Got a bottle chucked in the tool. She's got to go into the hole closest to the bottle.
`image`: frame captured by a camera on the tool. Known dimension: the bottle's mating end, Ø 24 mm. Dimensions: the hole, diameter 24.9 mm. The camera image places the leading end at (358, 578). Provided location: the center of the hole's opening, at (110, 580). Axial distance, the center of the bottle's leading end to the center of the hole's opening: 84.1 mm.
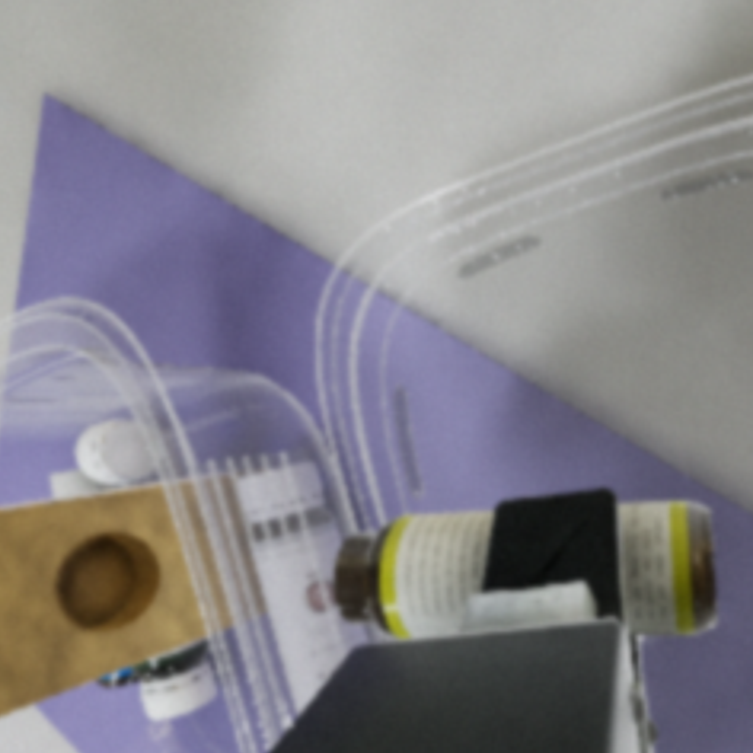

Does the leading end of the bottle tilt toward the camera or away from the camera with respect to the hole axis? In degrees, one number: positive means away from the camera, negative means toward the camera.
-15

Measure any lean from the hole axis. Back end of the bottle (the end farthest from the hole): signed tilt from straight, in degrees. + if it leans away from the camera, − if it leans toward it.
15°
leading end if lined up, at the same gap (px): (358, 580)
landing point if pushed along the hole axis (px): (110, 579)
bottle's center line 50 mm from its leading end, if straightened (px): (582, 577)

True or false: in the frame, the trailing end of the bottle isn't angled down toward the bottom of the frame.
True
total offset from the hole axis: 0.0004 m
